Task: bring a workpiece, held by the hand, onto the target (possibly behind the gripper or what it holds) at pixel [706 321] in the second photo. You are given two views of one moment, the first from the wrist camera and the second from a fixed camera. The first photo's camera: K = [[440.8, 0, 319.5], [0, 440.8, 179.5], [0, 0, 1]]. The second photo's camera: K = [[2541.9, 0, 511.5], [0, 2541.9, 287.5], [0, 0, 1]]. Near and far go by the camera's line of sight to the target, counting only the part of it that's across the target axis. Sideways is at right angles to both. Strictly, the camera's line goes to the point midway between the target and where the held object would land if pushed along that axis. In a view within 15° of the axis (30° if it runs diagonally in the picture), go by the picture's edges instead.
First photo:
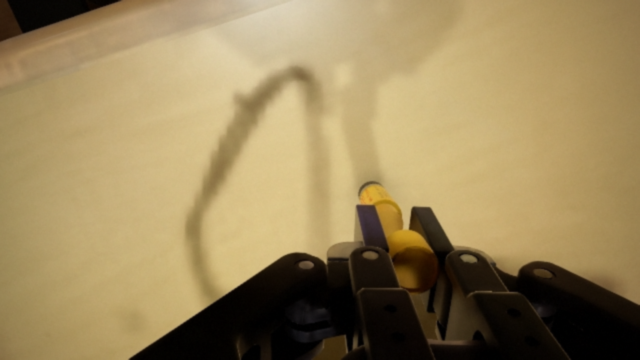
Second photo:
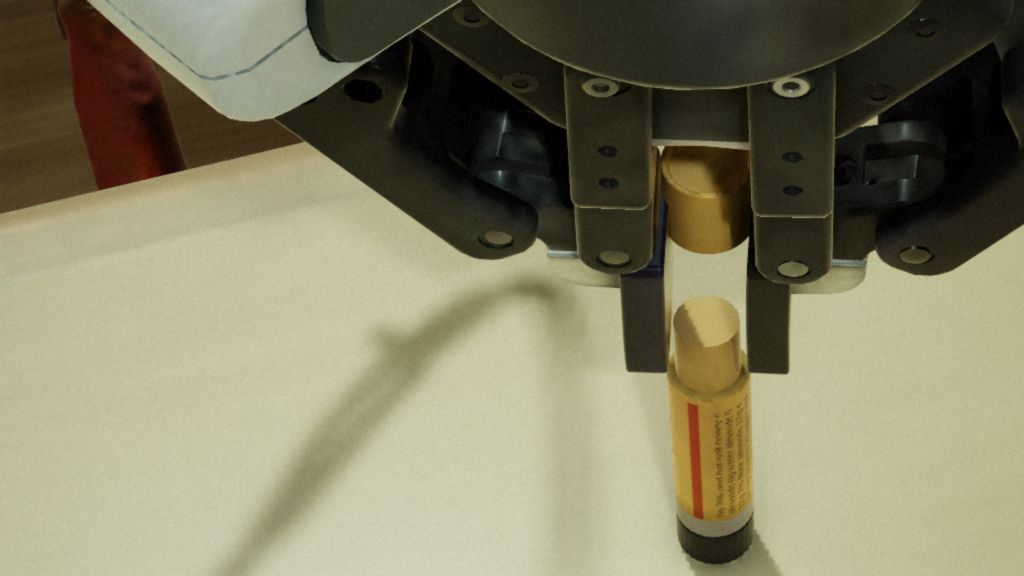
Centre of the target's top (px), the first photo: (388, 224)
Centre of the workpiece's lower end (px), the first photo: (404, 251)
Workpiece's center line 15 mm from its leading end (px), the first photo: (413, 270)
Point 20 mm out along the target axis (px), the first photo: (396, 239)
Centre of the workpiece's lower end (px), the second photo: (708, 218)
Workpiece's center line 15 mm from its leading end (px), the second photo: (708, 160)
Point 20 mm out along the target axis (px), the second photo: (702, 245)
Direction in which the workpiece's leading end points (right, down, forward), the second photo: [0.07, 0.60, 0.80]
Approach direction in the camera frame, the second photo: [0.09, 0.64, 0.76]
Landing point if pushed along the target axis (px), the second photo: (713, 328)
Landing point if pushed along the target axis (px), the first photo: (391, 229)
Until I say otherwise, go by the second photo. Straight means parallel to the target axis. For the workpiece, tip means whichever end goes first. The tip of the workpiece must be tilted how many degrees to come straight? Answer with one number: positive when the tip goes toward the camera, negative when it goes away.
+4°
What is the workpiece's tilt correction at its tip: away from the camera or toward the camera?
The tip needs 4° toward the camera.
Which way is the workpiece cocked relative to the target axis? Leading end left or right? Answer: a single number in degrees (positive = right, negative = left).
-1
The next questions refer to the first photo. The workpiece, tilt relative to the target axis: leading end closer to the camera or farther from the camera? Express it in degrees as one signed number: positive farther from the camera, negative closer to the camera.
-4
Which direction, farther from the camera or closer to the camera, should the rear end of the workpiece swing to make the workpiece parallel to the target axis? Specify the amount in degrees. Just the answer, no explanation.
Closer, 4°
